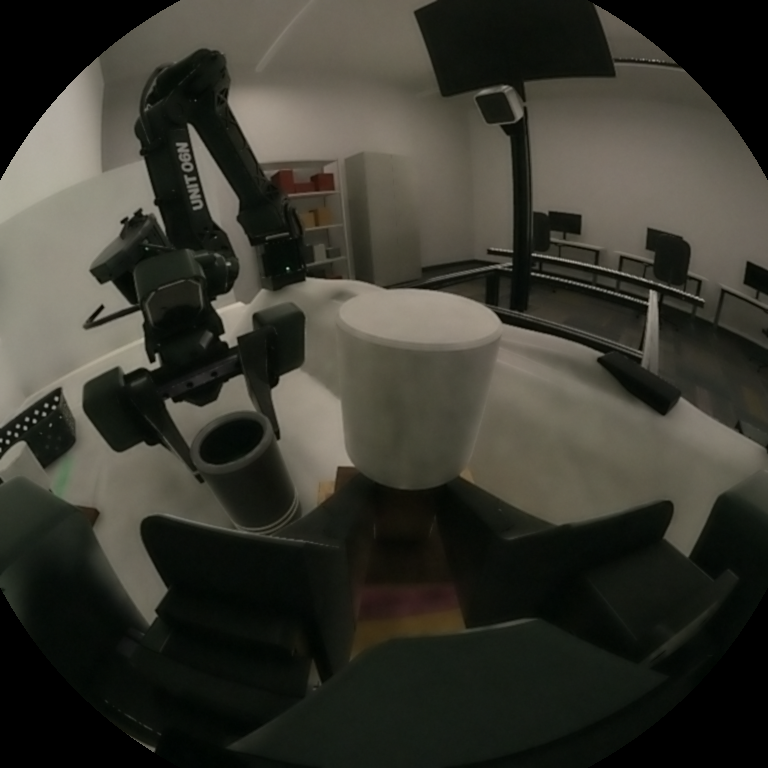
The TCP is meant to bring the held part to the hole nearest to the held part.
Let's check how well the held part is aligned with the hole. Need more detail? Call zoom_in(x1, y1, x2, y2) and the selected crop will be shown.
zoom_in(170, 220, 640, 690)
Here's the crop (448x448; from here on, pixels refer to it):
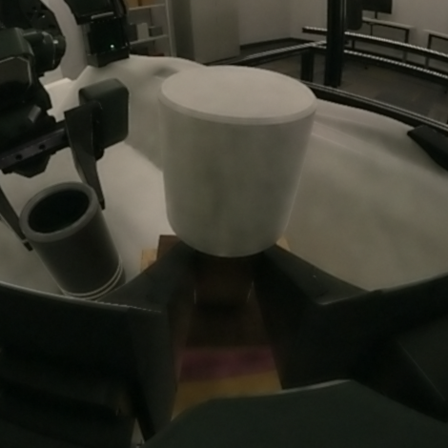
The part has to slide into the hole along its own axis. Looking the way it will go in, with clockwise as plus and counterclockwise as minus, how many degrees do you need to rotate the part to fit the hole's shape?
-5°
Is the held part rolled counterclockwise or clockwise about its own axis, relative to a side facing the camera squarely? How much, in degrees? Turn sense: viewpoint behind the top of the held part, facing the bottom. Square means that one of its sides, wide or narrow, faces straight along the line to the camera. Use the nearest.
Counterclockwise, 8°
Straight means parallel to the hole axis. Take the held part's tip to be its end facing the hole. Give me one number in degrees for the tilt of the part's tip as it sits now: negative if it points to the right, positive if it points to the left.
+5°
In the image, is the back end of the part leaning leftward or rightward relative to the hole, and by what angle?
Rightward, 5°
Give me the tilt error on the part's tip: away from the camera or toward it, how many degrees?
Away from the camera, 2°
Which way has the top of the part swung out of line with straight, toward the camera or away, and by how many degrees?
Toward the camera, 2°
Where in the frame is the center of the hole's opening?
(218, 309)
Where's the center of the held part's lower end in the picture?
(219, 292)
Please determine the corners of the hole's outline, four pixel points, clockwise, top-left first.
(159, 268), (264, 256), (292, 352), (158, 370)
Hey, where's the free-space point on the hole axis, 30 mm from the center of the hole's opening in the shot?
(216, 277)
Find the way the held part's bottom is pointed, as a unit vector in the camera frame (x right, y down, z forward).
[-0.02, 0.84, 0.54]
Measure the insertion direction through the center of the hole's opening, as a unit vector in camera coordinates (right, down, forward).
[0.07, 0.86, 0.51]
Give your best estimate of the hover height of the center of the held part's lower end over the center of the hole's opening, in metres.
0.0183 m
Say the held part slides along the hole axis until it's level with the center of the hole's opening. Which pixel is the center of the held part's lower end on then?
(220, 310)
